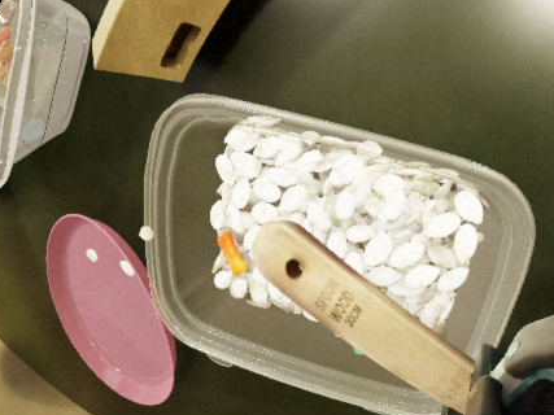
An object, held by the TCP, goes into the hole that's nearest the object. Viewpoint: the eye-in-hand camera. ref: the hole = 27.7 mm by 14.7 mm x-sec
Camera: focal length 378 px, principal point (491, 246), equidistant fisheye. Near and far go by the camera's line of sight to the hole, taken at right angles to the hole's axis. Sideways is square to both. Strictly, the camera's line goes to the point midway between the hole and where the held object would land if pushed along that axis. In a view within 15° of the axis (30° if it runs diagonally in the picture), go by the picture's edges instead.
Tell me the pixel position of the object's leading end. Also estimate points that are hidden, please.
(261, 233)

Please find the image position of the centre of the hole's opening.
(179, 46)

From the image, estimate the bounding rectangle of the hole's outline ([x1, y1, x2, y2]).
[158, 21, 202, 70]

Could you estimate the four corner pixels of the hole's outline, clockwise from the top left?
(181, 21), (202, 27), (179, 70), (158, 66)

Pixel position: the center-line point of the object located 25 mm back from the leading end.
(309, 274)

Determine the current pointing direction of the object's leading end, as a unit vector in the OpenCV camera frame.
[-0.81, -0.58, -0.06]

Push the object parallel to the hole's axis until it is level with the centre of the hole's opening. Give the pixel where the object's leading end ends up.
(172, 56)

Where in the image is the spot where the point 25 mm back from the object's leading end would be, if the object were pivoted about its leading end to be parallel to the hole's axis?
(296, 287)

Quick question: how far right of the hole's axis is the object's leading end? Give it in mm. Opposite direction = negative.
-6

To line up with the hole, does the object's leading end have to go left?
no

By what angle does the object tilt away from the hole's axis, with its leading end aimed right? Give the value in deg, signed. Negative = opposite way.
-15

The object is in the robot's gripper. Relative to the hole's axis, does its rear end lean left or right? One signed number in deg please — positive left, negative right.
-15

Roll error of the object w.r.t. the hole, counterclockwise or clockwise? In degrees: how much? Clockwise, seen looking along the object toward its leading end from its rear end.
9° clockwise

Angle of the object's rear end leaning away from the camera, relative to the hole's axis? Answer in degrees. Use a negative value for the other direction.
0

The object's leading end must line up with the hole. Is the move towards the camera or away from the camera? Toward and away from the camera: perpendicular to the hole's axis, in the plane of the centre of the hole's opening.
towards

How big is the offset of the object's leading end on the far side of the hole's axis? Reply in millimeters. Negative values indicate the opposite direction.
+3
